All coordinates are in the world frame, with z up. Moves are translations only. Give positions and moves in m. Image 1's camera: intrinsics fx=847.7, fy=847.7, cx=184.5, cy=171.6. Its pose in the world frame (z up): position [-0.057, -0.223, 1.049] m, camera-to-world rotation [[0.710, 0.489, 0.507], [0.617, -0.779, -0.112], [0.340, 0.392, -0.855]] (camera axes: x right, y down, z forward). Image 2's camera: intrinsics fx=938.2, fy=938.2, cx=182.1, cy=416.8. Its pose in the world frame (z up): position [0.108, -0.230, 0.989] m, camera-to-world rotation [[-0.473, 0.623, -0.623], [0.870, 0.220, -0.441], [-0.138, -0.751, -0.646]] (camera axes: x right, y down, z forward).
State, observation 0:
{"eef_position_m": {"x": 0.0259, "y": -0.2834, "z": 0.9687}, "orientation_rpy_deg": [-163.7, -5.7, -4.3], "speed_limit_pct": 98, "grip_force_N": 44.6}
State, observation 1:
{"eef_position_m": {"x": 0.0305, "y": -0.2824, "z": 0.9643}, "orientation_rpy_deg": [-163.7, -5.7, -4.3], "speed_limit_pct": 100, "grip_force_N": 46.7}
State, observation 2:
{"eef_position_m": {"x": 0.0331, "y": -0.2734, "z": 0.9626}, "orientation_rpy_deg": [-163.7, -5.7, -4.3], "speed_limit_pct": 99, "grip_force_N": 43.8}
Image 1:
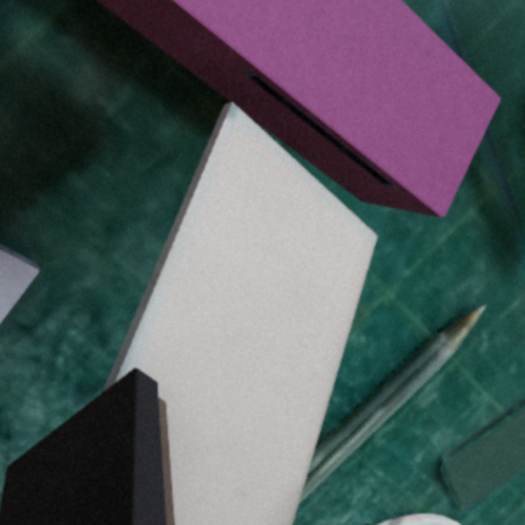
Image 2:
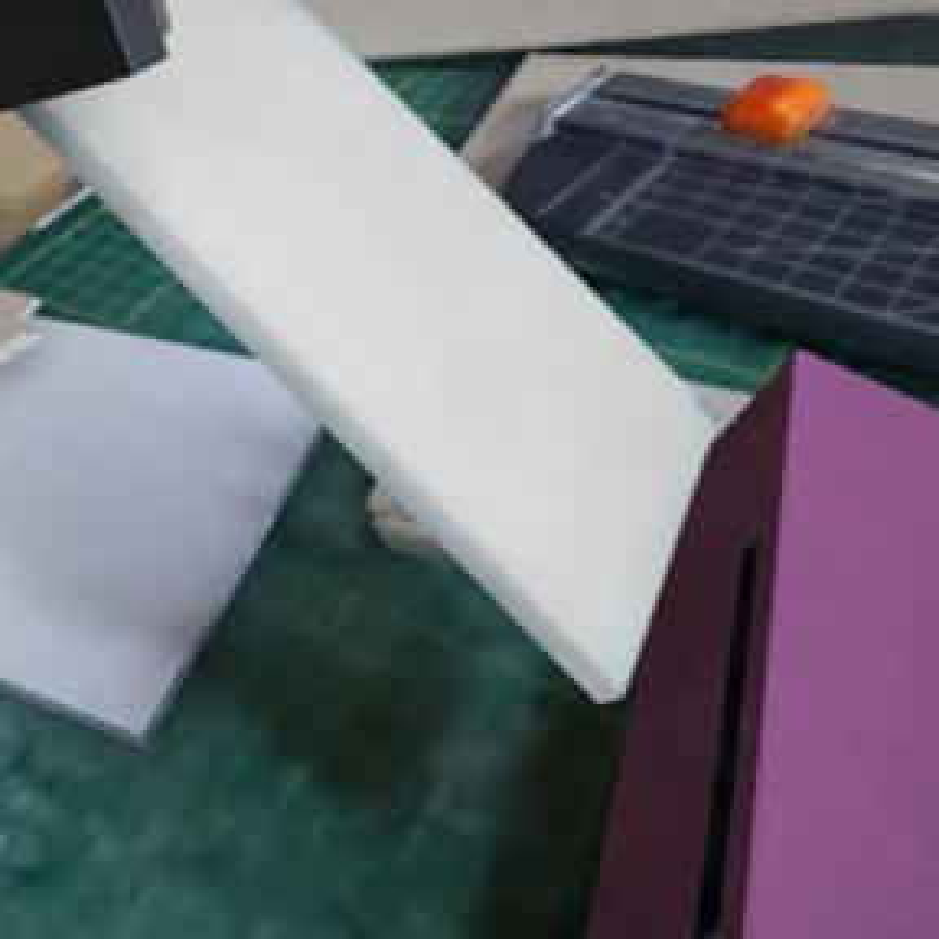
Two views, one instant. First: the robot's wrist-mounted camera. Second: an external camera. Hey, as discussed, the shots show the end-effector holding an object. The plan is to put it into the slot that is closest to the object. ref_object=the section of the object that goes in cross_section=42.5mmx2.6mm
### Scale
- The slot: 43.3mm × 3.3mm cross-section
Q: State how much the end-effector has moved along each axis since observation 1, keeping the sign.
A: {"x": 0.0026, "y": 0.0090, "z": -0.0017}

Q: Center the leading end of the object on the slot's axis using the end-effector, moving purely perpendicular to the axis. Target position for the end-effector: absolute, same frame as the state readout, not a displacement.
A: {"x": 0.0399, "y": -0.2764, "z": 0.9541}

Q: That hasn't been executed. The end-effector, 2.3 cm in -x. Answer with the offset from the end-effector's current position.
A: {"x": -0.0230, "y": 0.0000, "z": 0.0000}
